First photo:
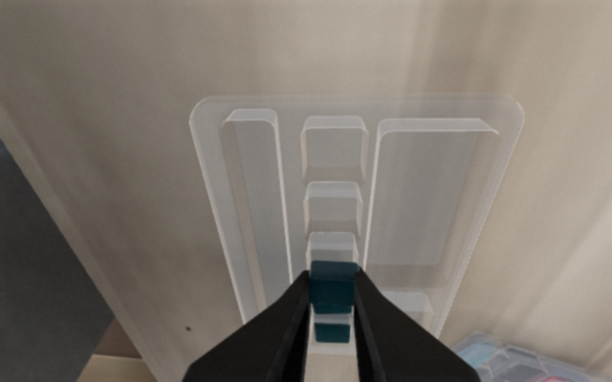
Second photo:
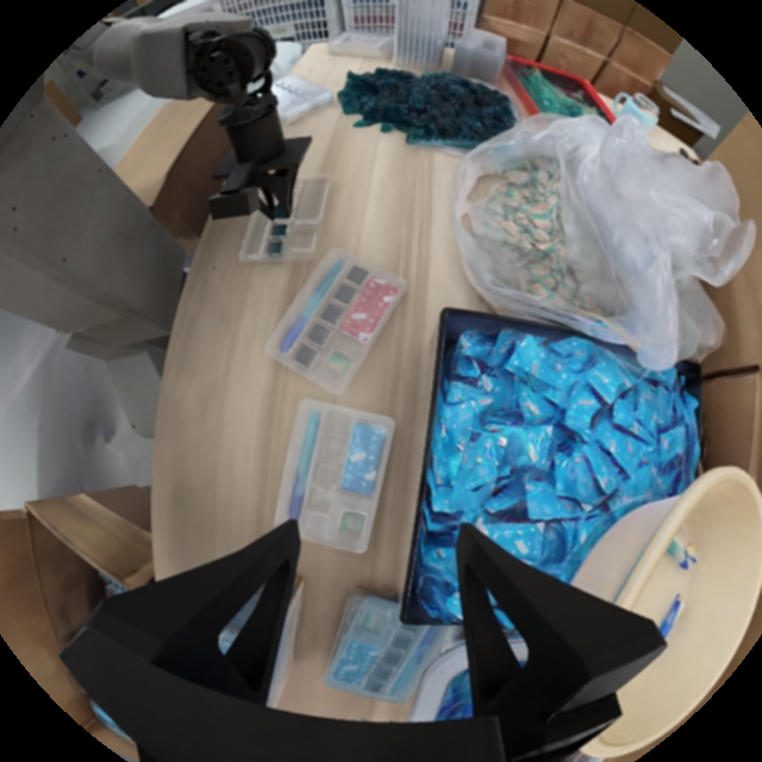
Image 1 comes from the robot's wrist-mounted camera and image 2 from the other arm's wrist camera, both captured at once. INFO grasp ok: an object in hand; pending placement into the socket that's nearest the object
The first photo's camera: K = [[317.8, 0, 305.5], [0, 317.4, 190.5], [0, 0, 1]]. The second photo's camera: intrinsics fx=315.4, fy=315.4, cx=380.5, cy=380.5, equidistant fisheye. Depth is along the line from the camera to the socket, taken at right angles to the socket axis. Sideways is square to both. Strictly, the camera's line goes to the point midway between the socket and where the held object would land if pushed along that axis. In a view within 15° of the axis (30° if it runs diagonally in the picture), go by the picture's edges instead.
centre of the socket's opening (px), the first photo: (331,268)
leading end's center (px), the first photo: (332,273)
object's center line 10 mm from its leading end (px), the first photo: (333,293)
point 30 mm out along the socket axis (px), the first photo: (332,333)
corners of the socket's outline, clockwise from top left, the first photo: (305,249), (359,250), (355,285), (307,284)
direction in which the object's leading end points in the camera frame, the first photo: [0.06, -0.63, 0.78]
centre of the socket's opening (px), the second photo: (283,212)
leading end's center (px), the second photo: (283,213)
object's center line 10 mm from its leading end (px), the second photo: (281,209)
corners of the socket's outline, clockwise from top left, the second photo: (277,206), (293,205), (289,219), (273,219)
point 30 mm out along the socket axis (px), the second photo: (277,198)
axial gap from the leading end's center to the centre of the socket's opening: 1.2 mm
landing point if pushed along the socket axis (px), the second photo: (283,213)
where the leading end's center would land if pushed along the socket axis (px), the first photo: (332,271)
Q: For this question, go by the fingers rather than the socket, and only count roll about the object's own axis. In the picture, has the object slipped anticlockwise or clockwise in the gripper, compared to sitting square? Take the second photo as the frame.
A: clockwise
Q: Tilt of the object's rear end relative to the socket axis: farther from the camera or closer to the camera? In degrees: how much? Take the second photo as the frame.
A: closer, 2°
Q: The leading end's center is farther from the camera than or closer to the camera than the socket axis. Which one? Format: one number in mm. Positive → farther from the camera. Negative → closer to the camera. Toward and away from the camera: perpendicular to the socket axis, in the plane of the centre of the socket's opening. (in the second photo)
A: -2.0
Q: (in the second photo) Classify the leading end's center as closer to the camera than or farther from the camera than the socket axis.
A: closer
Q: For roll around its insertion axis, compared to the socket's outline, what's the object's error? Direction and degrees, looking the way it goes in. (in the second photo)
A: Clockwise 4°
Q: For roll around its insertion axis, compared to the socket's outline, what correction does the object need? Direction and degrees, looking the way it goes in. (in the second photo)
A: Counterclockwise 4°
